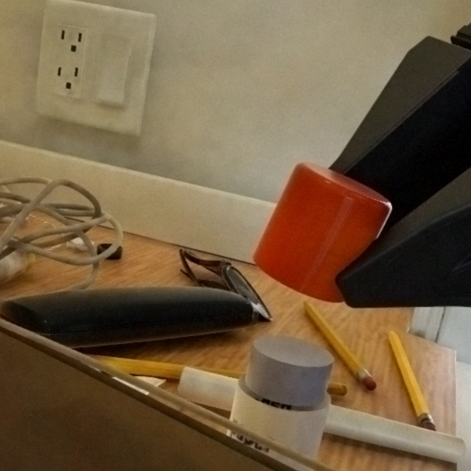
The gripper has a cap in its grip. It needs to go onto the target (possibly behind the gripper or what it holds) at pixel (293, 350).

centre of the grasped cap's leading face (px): [299, 277]
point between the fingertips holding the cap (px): [307, 265]
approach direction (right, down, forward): [-0.19, 0.94, 0.28]
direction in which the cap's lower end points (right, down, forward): [-0.39, 0.86, 0.31]
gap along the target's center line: 19 mm
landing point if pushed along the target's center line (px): [284, 343]
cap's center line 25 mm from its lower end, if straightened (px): [319, 183]
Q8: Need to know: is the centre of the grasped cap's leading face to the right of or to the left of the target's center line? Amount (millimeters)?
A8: left, 3 mm
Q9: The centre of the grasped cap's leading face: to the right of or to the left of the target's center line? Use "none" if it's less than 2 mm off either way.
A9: left
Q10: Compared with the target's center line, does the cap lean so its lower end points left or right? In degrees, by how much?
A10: left, 12.9 degrees
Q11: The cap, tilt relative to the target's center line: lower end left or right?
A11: left
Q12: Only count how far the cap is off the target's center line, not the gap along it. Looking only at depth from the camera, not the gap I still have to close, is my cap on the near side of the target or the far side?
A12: It's on the far side.
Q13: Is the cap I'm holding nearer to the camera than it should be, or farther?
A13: It's farther than it should be.
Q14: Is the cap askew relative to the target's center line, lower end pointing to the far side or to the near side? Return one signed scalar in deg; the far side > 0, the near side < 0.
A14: +1.7
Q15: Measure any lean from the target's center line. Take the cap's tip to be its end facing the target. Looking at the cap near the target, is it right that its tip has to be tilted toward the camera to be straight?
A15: Yes
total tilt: 13.0 degrees
